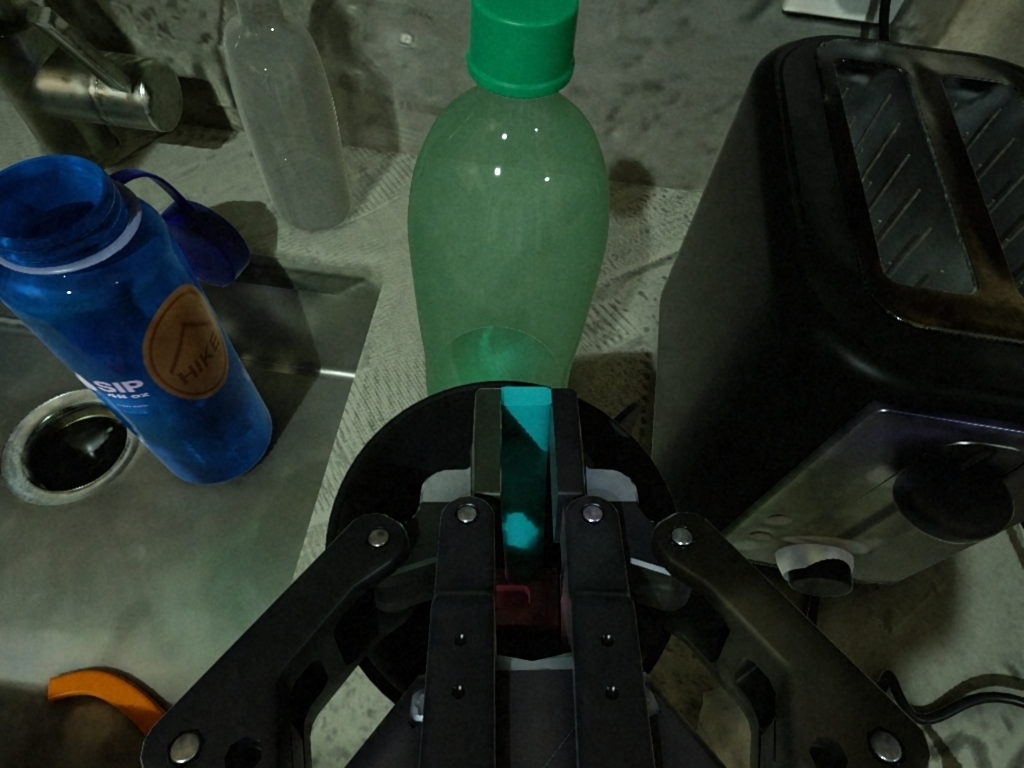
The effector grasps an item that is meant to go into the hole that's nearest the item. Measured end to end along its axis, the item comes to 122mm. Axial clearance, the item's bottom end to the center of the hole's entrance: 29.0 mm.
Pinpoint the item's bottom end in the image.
(524, 573)
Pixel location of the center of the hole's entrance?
(510, 596)
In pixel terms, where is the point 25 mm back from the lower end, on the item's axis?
(524, 548)
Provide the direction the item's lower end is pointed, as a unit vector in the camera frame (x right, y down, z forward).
[0.01, 0.63, 0.78]
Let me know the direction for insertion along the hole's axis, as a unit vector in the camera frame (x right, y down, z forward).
[-0.04, 0.52, 0.85]
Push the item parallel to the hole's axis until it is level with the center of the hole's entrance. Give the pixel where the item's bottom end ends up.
(520, 589)
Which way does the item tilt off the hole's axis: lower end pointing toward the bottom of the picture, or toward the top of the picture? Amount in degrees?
7° down
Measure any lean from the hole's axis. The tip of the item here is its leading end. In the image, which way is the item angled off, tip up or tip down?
Tip down
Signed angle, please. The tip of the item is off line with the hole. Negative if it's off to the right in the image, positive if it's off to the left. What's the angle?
-3°
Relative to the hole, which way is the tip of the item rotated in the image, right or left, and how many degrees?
Right, 3 degrees
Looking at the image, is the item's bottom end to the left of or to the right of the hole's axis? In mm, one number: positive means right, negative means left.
5
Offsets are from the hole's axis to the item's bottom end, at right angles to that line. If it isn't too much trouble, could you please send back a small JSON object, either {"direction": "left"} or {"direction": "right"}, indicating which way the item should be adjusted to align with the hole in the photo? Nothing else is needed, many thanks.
{"direction": "left"}
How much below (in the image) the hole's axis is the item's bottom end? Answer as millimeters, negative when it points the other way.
-3
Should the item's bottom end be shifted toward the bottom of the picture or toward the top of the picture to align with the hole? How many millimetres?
3 mm down
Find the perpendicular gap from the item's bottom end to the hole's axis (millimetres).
6
